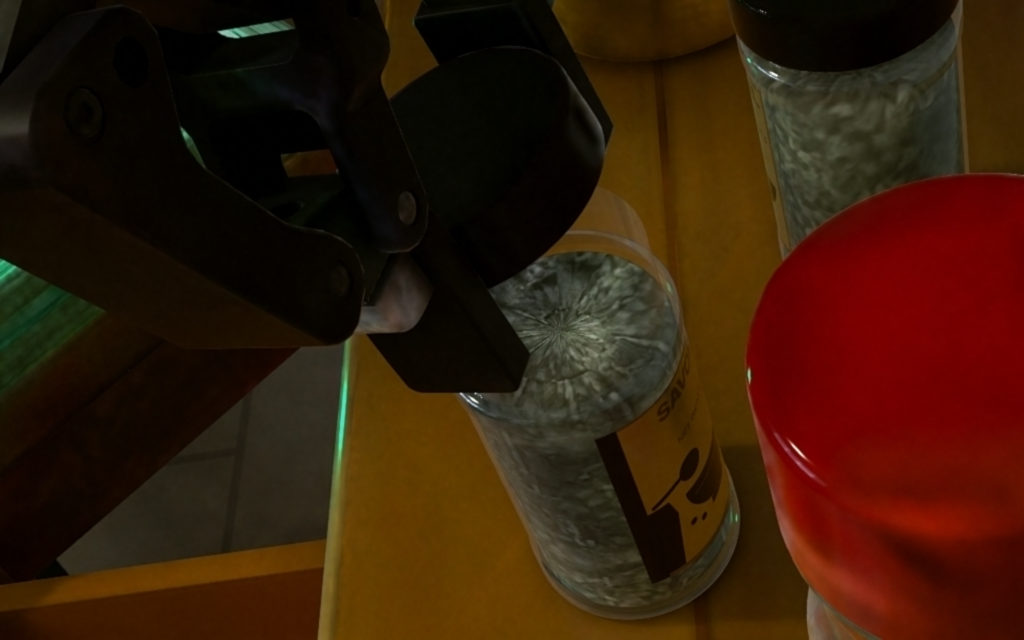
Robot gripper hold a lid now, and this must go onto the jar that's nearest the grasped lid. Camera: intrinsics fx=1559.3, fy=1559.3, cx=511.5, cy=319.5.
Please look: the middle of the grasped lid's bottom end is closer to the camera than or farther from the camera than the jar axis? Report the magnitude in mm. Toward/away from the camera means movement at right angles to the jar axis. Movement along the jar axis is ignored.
3 mm farther
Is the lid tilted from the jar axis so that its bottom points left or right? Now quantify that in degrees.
12° right
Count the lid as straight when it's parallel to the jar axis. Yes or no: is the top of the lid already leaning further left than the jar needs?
yes
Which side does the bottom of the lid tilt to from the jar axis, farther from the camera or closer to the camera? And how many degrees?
7° closer
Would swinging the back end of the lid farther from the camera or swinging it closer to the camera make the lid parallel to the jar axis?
Closer
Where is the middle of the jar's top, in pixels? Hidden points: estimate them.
(555, 318)
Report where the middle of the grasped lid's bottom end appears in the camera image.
(483, 196)
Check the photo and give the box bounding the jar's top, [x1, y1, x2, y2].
[437, 227, 676, 418]
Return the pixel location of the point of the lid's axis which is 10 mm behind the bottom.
(453, 155)
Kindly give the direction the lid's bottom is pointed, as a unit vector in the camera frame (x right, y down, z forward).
[0.48, 0.60, 0.63]
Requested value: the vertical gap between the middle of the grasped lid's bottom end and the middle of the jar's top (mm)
31
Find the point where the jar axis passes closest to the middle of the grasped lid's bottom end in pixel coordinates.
(509, 199)
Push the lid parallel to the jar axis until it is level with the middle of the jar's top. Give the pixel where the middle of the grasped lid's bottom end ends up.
(531, 314)
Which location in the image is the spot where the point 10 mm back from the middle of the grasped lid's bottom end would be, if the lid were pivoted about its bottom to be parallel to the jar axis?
(466, 153)
